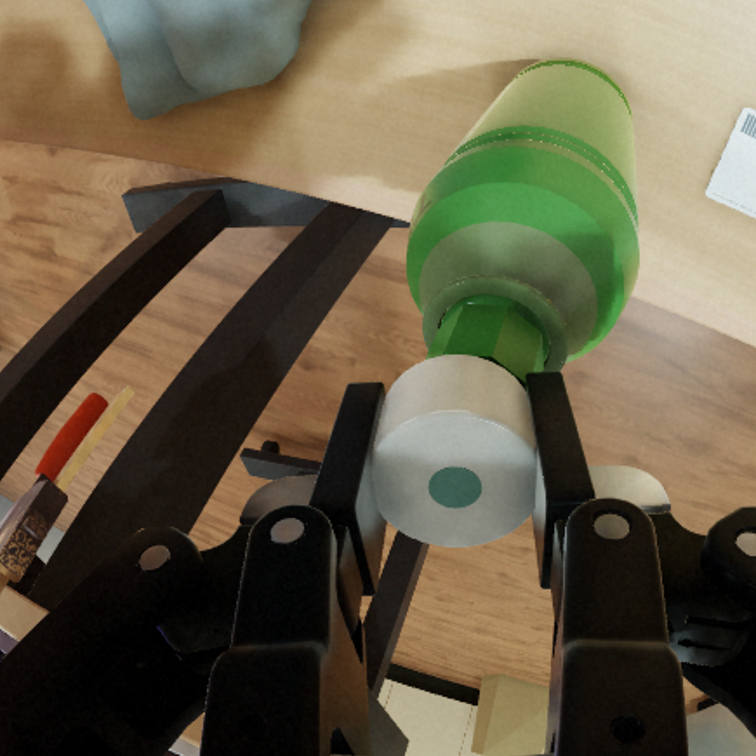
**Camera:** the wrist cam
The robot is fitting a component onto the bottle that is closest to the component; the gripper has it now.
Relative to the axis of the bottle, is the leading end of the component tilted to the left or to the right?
Left

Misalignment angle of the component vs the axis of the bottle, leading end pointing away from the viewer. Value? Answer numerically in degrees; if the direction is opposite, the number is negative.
+17

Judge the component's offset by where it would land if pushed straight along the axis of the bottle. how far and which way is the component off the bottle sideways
2 mm left

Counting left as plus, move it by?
-2 mm

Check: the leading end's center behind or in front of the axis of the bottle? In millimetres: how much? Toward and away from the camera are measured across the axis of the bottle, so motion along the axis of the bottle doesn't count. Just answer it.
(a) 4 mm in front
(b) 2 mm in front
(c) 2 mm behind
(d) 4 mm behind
c

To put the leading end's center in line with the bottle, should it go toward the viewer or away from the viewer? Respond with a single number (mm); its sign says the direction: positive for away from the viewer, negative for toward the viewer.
-2
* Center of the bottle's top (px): (474, 399)
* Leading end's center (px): (457, 421)
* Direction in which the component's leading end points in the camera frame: [0.02, -0.54, 0.84]
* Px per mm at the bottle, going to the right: 5.0
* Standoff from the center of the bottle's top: 5 mm
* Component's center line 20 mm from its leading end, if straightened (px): (428, 502)
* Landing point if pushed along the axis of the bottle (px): (463, 403)
